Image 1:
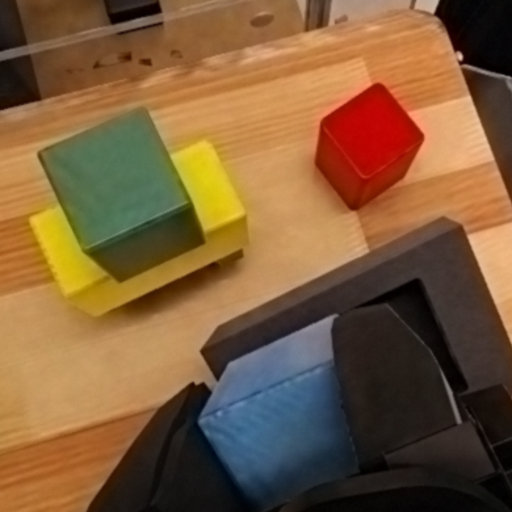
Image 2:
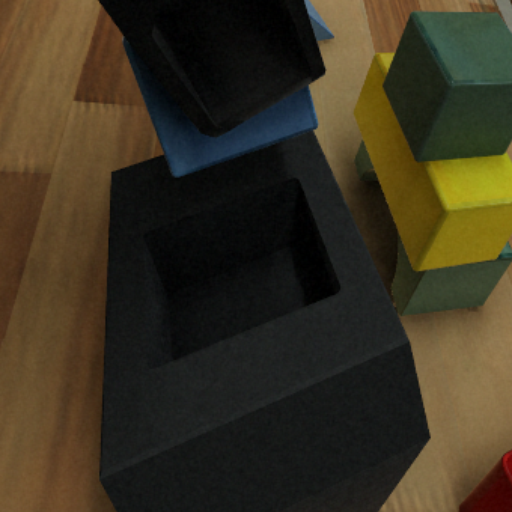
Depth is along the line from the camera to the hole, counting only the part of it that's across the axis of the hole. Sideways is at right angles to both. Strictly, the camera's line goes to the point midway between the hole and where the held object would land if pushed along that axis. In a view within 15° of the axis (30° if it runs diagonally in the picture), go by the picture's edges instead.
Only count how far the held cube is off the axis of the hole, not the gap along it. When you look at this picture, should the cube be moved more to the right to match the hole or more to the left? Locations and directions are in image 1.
right
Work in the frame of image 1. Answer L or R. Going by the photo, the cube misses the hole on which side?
L
